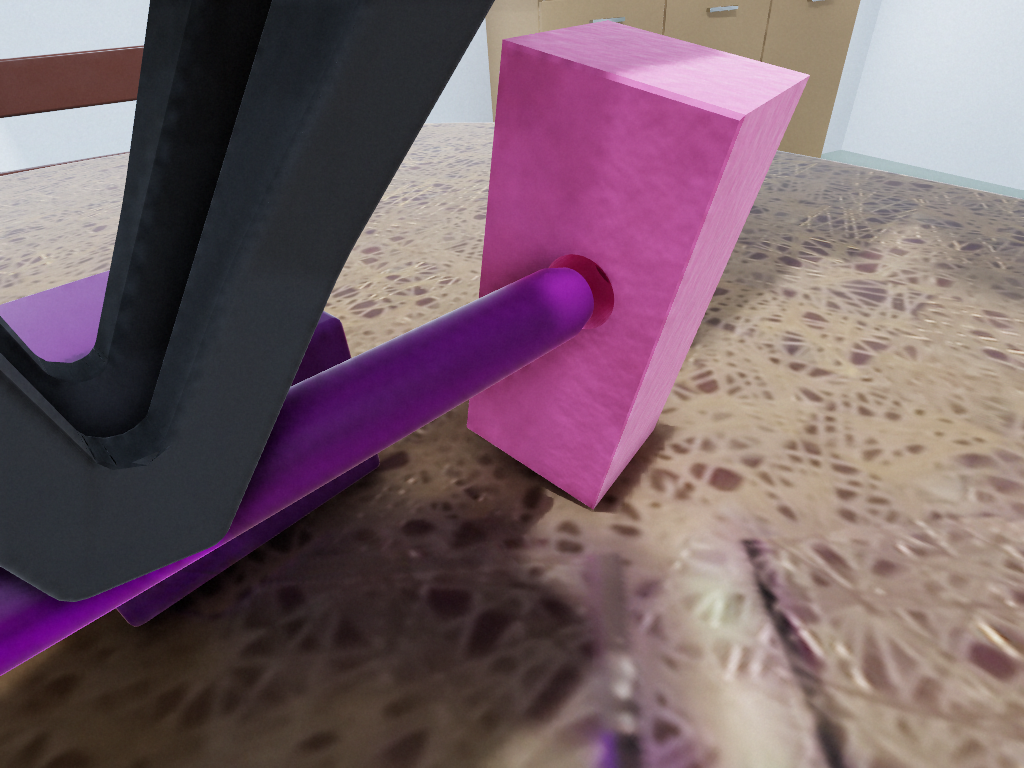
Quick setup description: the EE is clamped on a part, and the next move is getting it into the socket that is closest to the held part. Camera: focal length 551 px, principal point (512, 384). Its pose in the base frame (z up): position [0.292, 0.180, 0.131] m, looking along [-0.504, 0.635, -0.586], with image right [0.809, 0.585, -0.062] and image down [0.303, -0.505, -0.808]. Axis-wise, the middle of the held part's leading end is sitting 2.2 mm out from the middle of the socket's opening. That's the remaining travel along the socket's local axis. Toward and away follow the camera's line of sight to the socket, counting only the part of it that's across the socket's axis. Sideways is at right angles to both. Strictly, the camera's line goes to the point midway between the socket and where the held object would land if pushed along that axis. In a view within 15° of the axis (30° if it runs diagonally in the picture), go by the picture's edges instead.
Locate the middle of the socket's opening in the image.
(578, 293)
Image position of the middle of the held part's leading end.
(570, 296)
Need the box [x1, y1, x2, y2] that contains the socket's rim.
[544, 254, 614, 329]
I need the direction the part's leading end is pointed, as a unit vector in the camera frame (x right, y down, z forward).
[0.72, -0.43, 0.54]
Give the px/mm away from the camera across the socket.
4.3
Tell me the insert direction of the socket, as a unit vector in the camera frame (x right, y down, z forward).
[0.59, -0.50, 0.63]
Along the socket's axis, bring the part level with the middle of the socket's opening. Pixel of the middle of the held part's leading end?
(576, 291)
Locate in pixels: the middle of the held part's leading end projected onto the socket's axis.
(572, 297)
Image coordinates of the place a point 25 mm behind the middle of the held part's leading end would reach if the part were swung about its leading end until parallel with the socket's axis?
(485, 362)
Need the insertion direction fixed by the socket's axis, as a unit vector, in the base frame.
[0.00, 1.00, 0.00]
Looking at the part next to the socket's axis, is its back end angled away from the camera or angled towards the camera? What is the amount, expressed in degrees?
7 degrees away
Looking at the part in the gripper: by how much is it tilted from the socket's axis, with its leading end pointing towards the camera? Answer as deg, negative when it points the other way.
+7
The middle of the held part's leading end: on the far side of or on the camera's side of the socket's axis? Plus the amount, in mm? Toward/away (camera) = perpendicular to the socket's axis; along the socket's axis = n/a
0 mm
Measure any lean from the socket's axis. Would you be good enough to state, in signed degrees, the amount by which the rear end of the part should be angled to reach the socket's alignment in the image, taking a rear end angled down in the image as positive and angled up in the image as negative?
+8°
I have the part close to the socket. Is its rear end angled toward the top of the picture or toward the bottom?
Top
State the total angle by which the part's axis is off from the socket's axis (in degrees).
10
